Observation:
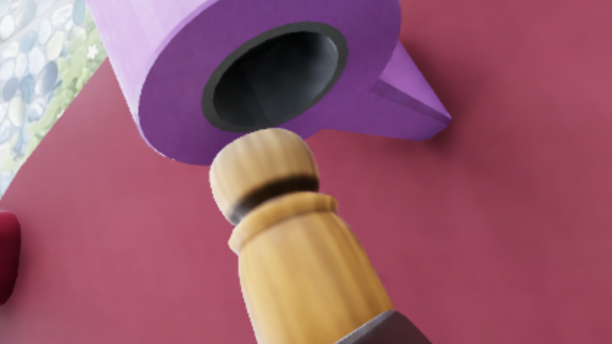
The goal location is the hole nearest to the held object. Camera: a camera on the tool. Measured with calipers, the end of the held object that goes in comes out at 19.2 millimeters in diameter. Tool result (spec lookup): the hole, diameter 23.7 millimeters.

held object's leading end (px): (254,152)
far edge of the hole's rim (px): (290,114)
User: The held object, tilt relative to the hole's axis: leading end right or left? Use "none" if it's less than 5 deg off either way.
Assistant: none
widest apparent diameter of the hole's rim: 138 px
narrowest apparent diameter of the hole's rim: 77 px
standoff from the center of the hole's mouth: 8.2 mm
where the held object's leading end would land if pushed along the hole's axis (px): (236,116)
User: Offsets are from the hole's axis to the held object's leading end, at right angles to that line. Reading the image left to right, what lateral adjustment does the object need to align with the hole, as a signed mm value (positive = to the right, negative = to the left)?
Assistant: +9.2 mm
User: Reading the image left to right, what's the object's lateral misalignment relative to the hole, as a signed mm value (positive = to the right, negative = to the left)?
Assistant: -9.2 mm
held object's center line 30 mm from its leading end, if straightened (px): (330,306)
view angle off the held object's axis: 63 deg
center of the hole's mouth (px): (277,82)
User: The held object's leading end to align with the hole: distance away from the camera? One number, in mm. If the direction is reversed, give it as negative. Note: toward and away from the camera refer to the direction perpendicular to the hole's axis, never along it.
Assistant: -3.6
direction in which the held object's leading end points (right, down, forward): [-0.38, -0.85, 0.36]
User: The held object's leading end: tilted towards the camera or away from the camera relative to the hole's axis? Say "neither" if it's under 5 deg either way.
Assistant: neither
